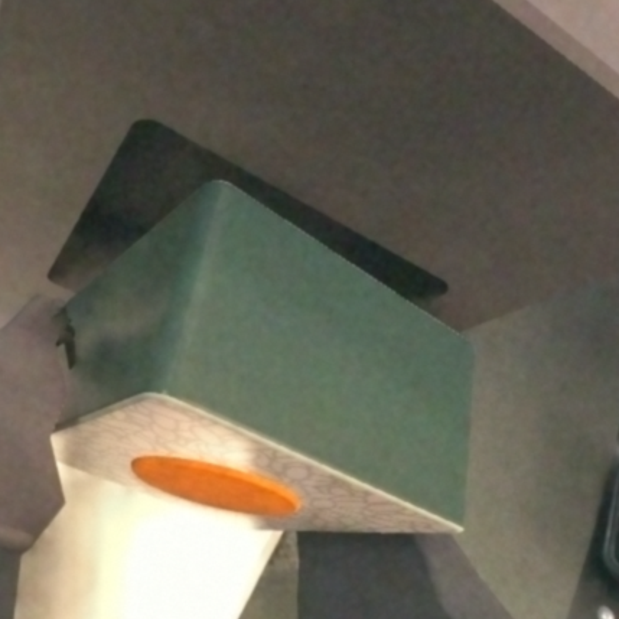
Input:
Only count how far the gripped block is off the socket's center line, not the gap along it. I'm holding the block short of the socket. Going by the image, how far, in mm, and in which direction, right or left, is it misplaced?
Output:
4.8 mm, right
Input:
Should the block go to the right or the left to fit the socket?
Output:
It should go to the left.
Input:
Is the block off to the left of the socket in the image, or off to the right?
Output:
It's off to the right.
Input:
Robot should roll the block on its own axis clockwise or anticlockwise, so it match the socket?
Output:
anticlockwise
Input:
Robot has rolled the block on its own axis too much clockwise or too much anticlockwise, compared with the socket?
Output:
clockwise
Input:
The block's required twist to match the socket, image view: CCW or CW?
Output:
CCW
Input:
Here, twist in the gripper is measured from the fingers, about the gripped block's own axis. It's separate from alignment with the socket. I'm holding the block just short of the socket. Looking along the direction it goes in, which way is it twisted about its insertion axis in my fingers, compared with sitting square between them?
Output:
Counterclockwise
